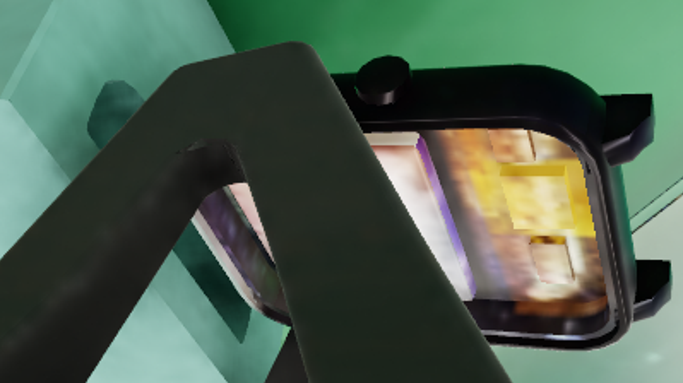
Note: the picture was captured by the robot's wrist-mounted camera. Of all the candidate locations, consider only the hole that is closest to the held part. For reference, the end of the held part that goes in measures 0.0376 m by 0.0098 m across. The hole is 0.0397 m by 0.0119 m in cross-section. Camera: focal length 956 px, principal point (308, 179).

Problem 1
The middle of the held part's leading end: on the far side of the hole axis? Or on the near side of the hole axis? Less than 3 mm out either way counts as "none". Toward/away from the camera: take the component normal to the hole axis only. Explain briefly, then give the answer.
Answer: Leading end at (190, 208), hole at (184, 212)
Gap along the axis ≈ 2.2 mm
Pushed straight in, it lands at (174, 211)
Its miss has a component of 9.1 px to the near side
Scale that way ≈ 4.09 px/mm
Offset = 9.1 / 4.09 = 2.2 mm
Answer: none

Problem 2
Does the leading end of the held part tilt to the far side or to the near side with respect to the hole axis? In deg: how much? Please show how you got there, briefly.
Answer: If it were straight, the held part would be seen about 62° from end-on
It's seen about 57° from end-on
Its rear end leans 62 - 57 = 5° to the near side, so its leading end points to the far side
Answer: far side, 5°

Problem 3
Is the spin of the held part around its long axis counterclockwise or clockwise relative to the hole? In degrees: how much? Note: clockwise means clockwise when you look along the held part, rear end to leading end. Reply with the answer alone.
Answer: counterclockwise, 3°

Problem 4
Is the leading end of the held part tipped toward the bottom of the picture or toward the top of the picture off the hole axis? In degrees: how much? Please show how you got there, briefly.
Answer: Leading end at (190, 208)
50 mm back along its center line: (639, 214)
If it were straight, that would be at (634, 128)
The difference has a component of 83.5 px toward the bottom of the picture
At about 10.35 px/mm, that's 83.5 / 10.35 = 8.1 mm
Its rear end leans asin(8.1 / 50) = 9° that way, so its leading end points toward the top of the picture
Answer: up, 9°

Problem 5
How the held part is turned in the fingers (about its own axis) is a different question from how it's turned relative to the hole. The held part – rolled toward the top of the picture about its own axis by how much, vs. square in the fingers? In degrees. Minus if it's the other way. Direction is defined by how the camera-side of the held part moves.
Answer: 1

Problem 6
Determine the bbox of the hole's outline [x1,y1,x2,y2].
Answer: [87, 80, 252, 339]

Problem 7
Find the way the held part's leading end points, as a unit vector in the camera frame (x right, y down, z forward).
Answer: [-0.90, 0.00, 0.43]

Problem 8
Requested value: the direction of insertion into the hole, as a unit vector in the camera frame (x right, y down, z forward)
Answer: [-0.92, 0.17, 0.36]

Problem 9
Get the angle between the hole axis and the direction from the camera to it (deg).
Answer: 61°
